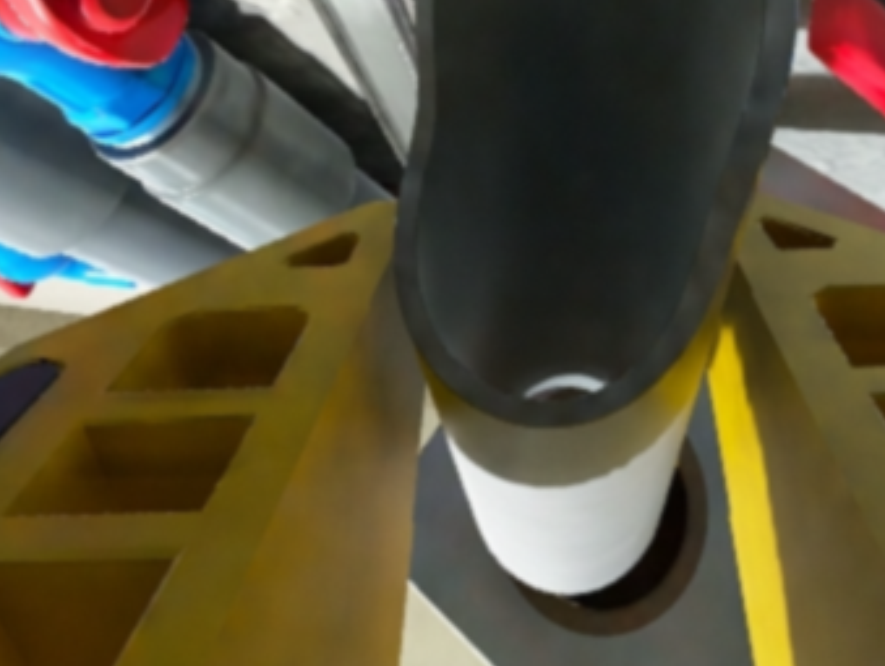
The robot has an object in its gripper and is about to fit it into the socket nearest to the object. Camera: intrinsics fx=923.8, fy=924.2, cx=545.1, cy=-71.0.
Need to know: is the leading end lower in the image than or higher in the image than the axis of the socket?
Higher
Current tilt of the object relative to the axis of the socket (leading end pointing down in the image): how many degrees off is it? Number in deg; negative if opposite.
6.6
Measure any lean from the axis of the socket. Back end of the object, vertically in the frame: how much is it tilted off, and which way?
6.6°, up
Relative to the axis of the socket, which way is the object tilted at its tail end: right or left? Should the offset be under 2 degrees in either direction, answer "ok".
Right
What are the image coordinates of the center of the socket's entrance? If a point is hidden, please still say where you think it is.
(598, 500)
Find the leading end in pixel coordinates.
(567, 476)
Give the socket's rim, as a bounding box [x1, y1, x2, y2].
[512, 403, 687, 609]
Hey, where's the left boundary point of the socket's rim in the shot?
(511, 501)
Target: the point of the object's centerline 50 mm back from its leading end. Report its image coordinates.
(563, 351)
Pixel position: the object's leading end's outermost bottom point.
(568, 594)
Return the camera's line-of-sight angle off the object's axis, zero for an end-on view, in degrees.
12.7 degrees
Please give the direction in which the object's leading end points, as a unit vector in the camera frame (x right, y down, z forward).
[0.02, 0.69, 0.73]
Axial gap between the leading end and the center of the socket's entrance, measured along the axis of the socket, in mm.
Hard to tell when looking along the axis: roughly 6 to 25 mm. A look from the side would help.
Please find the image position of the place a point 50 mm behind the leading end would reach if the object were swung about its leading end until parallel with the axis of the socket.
(506, 414)
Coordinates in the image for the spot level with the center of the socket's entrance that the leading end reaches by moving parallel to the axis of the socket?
(582, 492)
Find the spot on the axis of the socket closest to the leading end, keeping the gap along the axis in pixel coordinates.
(584, 485)
